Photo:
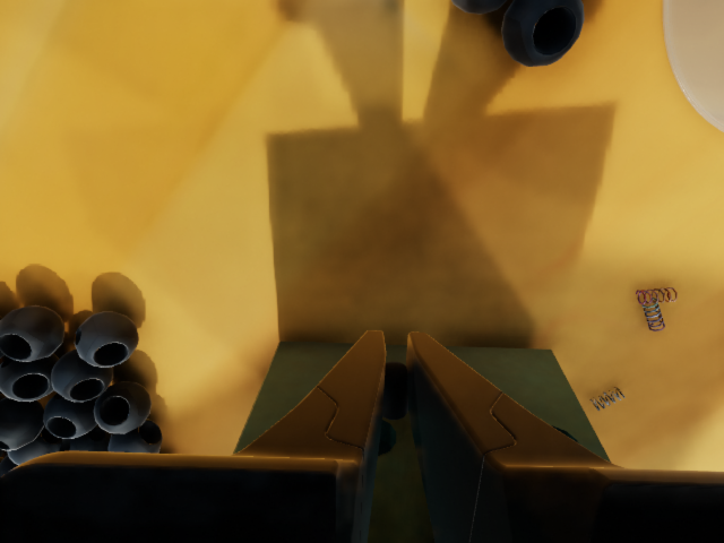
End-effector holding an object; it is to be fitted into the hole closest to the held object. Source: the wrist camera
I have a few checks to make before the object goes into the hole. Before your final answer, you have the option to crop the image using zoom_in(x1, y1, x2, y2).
zoom_in(330, 330, 480, 480)
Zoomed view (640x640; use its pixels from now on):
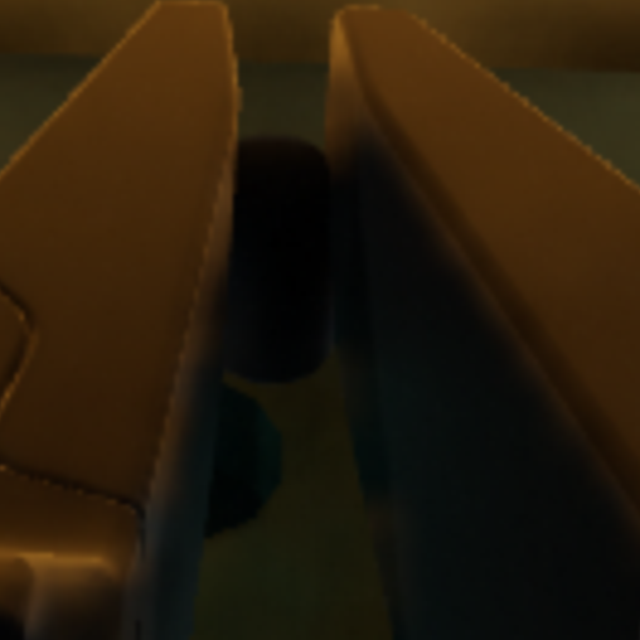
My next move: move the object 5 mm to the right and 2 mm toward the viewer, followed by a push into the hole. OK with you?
No. That move goes the wrong way. Tilt the object's back end 6 degrees toward the viewer, pivoting on its leading end. Shift the object 5 mm to the left and 2 mm toward the viewer. Then guide it straight in.
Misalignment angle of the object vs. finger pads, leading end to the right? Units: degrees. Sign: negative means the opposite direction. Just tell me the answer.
2
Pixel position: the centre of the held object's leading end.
(268, 345)
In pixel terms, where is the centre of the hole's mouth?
(179, 453)
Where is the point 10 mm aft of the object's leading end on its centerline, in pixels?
(273, 205)
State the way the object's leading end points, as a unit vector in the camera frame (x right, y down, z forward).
[0.00, 0.94, 0.35]
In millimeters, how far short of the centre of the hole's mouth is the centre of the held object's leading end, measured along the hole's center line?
7 mm
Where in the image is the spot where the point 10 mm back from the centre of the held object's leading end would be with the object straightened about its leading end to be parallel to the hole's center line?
(271, 216)
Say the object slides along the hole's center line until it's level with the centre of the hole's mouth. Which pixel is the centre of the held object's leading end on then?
(267, 430)
